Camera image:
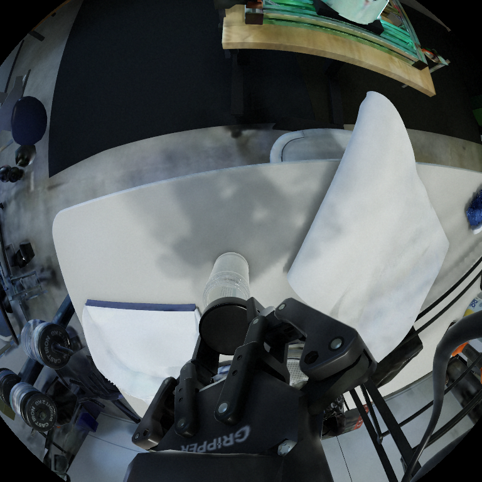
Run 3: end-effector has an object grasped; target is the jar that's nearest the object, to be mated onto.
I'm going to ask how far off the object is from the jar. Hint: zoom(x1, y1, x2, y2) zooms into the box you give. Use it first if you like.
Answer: zoom(170, 250, 290, 370)
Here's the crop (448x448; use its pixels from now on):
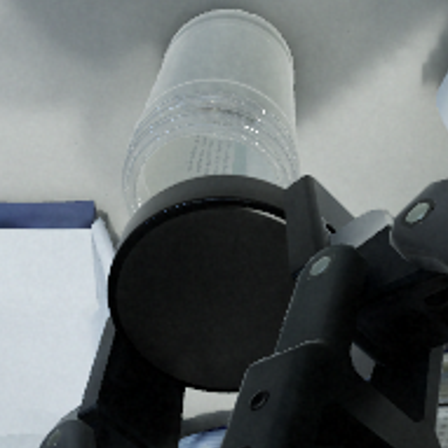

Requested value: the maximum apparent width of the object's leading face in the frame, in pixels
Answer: 224 px

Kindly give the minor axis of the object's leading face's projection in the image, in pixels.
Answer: 189 px

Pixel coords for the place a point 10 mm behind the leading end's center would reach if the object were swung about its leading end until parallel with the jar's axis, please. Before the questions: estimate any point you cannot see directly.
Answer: [223, 301]

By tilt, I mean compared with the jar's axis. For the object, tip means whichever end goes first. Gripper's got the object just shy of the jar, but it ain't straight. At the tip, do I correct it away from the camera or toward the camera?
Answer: Toward

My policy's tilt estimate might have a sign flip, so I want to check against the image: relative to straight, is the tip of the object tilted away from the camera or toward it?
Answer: The tip is tilted away from the camera.

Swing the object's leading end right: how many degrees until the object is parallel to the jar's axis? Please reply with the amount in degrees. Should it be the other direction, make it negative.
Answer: 1

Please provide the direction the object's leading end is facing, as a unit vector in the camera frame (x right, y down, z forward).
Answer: [-0.02, -0.11, 0.99]

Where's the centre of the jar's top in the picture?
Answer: [207, 201]

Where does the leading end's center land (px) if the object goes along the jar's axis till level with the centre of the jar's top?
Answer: [232, 213]

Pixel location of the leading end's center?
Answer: [226, 274]

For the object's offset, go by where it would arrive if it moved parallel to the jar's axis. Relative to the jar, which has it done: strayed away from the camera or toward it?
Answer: away

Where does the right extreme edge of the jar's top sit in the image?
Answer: [292, 211]

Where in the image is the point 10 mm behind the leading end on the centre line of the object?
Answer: [225, 297]

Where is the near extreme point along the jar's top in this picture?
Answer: [216, 124]

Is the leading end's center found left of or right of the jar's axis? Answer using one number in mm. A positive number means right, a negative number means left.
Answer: 6.7

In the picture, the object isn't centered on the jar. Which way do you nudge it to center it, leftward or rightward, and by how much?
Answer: Leftward, 6.7 mm
